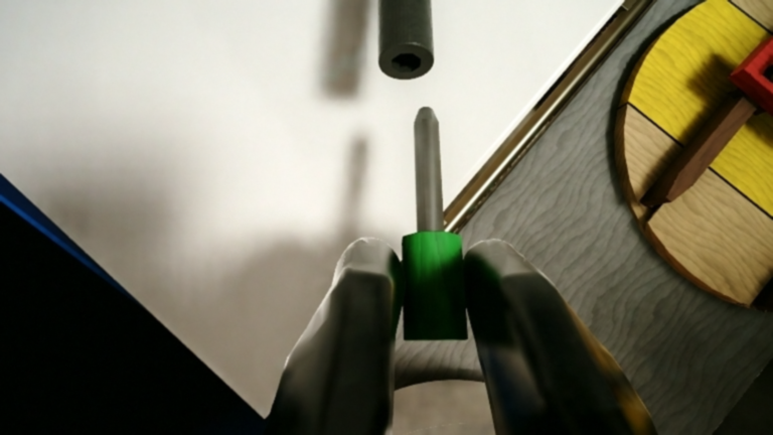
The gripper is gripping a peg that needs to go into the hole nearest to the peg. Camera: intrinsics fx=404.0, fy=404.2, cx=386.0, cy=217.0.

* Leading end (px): (425, 109)
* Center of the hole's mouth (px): (406, 63)
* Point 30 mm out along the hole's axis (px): (409, 162)
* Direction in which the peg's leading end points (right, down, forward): [-0.01, -0.95, 0.30]
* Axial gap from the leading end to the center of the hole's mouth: 1.0 cm
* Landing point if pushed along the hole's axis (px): (424, 78)
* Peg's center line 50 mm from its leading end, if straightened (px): (432, 283)

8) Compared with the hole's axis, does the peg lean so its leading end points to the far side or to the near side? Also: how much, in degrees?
Far side, 1°

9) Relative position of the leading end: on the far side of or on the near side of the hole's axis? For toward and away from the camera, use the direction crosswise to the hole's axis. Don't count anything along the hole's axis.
Far side
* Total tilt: 1°
